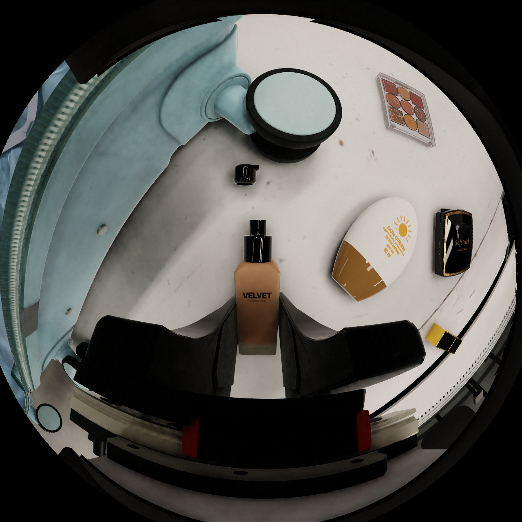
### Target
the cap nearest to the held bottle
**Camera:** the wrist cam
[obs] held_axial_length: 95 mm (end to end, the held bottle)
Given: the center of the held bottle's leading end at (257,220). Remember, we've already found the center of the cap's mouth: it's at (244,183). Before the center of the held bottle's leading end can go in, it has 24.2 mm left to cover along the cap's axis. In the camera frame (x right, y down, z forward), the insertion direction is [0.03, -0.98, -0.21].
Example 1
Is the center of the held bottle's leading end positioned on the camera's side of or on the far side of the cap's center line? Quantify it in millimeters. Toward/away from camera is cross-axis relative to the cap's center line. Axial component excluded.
Unclear from this view: somewhere between 14.0 mm to the camera's side and 2.0 mm to the far side. I'd look again from closer, or from another side.

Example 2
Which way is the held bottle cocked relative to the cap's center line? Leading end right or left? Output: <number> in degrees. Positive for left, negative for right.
+1

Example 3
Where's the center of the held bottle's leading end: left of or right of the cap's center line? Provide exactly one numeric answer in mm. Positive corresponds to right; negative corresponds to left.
+9.3

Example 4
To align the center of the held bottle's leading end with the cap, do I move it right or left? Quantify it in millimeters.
left, 9.3 mm

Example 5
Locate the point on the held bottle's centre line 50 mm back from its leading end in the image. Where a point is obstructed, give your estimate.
(257,293)

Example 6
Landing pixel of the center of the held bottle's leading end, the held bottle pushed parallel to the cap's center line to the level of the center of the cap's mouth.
(258,183)

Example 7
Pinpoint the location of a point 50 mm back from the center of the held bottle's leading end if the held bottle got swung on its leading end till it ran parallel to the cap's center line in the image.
(256,292)
